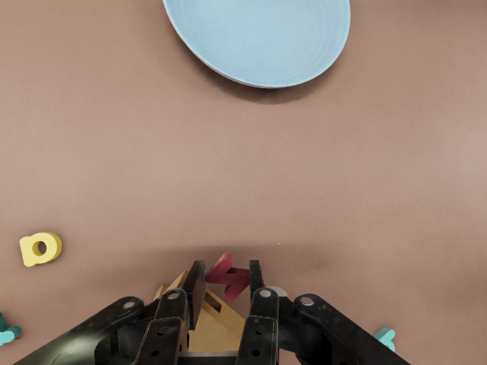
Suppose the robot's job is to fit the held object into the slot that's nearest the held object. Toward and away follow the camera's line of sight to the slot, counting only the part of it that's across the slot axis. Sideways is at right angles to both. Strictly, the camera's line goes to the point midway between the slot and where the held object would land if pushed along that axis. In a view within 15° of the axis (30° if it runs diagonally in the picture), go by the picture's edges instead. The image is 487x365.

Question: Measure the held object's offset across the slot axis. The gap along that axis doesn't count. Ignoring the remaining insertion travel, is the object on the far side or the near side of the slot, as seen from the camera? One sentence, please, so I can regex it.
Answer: It is on the near side.
